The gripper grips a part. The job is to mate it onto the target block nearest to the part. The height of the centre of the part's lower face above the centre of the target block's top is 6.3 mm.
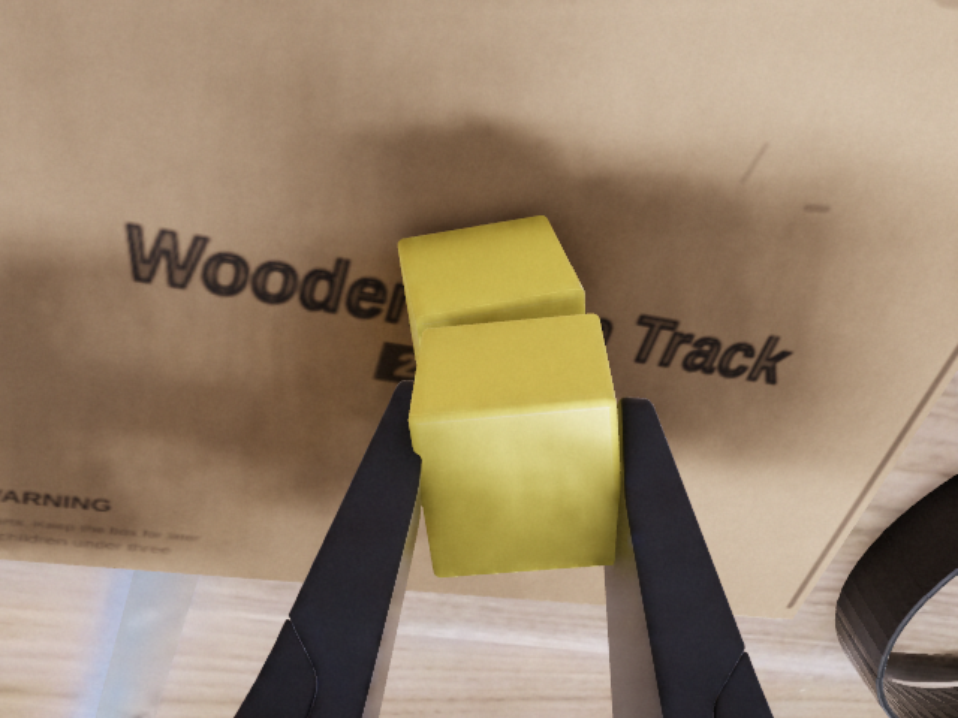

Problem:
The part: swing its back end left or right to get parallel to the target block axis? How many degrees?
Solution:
Right, 9°
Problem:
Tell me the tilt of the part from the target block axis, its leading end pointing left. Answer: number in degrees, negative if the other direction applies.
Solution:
-9
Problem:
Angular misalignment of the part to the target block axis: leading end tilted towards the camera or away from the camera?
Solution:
Away
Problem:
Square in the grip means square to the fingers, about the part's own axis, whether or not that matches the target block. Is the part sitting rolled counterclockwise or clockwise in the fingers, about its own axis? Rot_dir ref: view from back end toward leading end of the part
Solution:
Counterclockwise
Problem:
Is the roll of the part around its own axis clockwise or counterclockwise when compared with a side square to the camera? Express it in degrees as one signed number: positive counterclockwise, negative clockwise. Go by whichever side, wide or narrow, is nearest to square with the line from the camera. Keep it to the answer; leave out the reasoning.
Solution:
4
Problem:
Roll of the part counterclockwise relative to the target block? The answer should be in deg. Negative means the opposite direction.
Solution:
0
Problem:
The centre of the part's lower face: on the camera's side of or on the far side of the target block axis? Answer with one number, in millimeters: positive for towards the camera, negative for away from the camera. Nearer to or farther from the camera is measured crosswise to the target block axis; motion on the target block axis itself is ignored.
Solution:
0.4
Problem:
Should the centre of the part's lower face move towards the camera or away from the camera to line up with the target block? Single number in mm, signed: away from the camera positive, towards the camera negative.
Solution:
0.4
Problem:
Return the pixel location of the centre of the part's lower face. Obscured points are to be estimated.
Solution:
[517, 395]
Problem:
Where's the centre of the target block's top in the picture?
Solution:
[508, 374]
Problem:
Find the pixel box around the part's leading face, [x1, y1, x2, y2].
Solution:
[420, 310, 608, 474]
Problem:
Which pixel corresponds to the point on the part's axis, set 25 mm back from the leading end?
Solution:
[520, 493]
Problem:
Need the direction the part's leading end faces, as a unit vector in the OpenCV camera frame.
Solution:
[0.02, -0.46, 0.89]
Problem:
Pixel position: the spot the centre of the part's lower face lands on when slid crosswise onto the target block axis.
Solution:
[516, 398]
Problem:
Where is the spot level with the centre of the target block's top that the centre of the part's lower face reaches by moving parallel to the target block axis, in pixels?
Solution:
[509, 371]
